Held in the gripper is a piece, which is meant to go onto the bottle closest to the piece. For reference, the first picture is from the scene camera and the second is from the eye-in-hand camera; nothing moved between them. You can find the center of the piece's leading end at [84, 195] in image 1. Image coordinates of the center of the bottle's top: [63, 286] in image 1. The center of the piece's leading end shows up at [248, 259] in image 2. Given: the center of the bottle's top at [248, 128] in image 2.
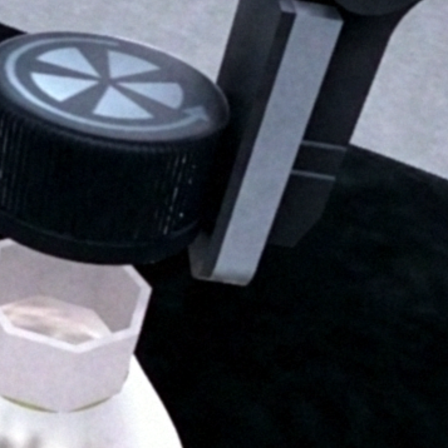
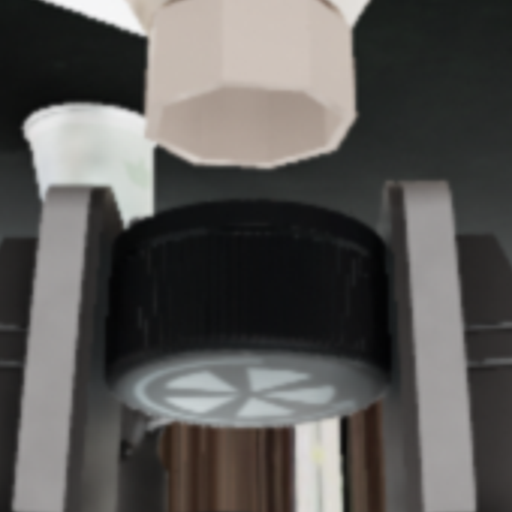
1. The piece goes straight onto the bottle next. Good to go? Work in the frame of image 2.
No. Tilt the piece's tail end 6.1° away from the camera, pivoting on its leading end. Then slide it straight on.
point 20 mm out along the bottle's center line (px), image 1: [89, 172]
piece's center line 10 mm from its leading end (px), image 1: [98, 127]
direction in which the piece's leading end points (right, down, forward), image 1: [-0.17, 0.77, 0.62]
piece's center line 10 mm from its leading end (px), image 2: [248, 342]
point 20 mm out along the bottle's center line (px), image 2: [249, 289]
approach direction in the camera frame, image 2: [-0.01, -0.89, 0.46]
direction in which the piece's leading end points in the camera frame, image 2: [0.00, -0.83, 0.55]
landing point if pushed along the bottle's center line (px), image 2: [247, 128]
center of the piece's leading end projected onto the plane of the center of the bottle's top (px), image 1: [63, 287]
